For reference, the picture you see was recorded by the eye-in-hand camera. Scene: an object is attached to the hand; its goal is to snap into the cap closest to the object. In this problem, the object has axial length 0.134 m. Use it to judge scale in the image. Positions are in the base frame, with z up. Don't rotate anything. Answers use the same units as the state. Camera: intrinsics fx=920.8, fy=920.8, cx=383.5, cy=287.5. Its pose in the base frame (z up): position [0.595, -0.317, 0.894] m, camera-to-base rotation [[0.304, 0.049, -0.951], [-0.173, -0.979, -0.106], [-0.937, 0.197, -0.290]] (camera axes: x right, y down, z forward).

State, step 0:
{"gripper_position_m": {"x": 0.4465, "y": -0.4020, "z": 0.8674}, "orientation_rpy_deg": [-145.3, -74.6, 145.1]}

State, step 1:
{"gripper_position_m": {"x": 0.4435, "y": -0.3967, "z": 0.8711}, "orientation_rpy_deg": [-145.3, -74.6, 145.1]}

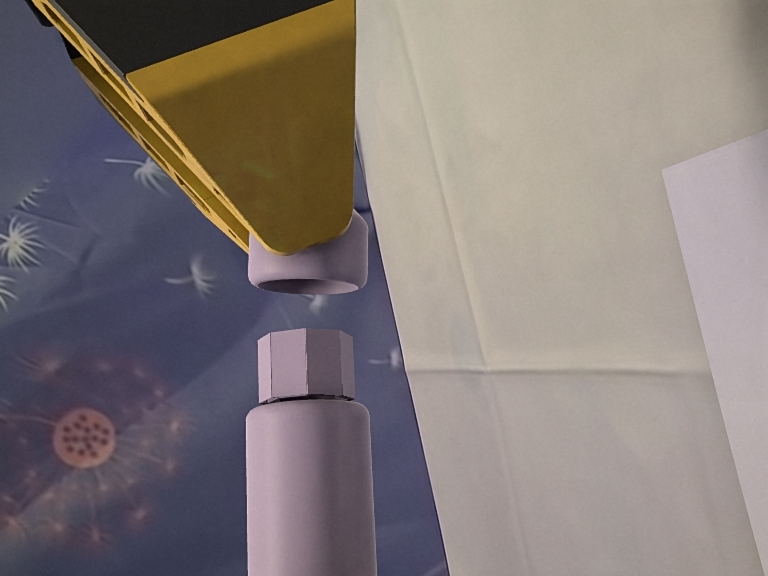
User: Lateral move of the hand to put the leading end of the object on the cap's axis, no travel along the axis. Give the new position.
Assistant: {"x": 0.4430, "y": -0.3969, "z": 0.8708}

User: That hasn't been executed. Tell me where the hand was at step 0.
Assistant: {"x": 0.4465, "y": -0.4020, "z": 0.8674}

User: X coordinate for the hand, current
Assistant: 0.4435 m
